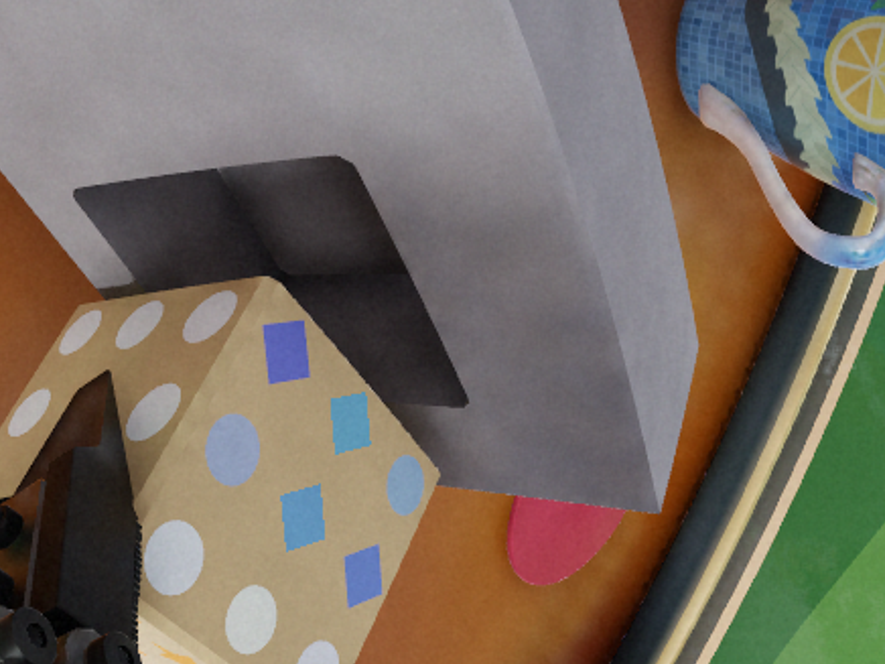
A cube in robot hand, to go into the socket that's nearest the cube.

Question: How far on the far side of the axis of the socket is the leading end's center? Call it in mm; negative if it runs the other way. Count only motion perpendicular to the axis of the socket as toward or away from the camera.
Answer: 21.4
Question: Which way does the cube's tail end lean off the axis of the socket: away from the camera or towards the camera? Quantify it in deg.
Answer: away, 4°
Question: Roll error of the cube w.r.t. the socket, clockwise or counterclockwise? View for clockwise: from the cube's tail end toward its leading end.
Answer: counterclockwise
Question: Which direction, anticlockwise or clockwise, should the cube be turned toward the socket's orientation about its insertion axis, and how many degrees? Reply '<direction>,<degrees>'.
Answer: clockwise,10
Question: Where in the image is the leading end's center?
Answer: [259, 380]
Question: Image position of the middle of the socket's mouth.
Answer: [271, 295]
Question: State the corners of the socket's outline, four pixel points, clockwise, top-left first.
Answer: [66, 189], [348, 153], [473, 409], [220, 391]
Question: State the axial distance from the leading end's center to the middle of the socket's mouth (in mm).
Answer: 3.2 mm
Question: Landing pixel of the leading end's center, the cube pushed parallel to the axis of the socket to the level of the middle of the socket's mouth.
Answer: [266, 367]
